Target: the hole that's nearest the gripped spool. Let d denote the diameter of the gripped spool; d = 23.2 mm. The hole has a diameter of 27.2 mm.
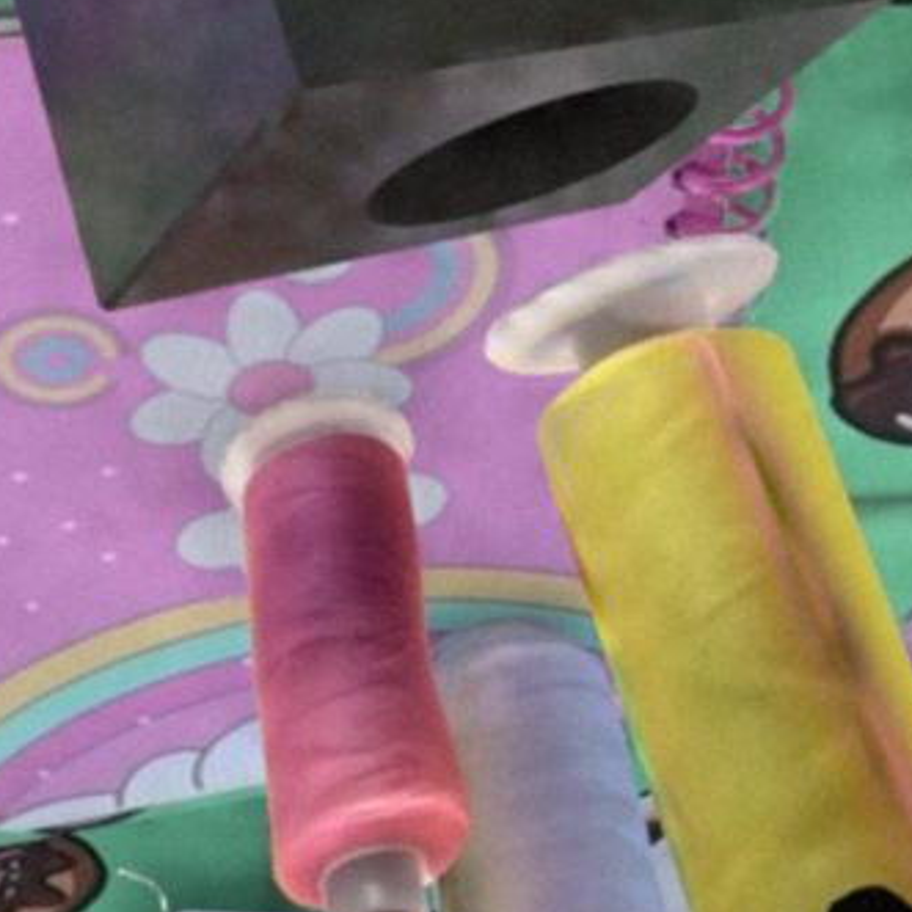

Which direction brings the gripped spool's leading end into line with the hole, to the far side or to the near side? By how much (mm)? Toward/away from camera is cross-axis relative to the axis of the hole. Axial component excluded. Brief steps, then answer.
Leading end at (629, 297), hole at (533, 156)
Gap along the axis ≈ 12.7 mm
Pushed straight in, it lands at (573, 142)
Its miss has a component of 0.9 px to the far side
Scale that way ≈ 3.22 px/mm
Offset = 0.9 / 3.22 = 0.3 mm
Final answer: 0.3 mm to the near side
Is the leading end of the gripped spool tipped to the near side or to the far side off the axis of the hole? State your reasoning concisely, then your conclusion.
If it were straight, the gripped spool would be seen about 80° from end-on
It's seen about 73° from end-on
Its rear end leans 80 - 73 = 7° to the near side, so its leading end points to the far side
Final answer: far side
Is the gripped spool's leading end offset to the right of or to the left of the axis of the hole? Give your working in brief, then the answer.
Leading end at (629, 297), hole at (533, 156)
Gap along the axis ≈ 12.7 mm
Pushed straight in, it lands at (573, 142)
Its miss has a component of 42.0 px right
Scale that way ≈ 13.1 px/mm
Offset = 42.0 / 13.1 = 3.2 mm
Final answer: right
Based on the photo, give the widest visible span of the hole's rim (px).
355
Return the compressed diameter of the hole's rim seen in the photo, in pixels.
88
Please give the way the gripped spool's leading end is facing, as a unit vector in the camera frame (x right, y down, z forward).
[-0.32, -0.84, 0.43]
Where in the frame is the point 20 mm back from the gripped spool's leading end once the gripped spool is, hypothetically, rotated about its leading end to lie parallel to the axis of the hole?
(723, 558)
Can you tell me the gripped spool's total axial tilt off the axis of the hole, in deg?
7
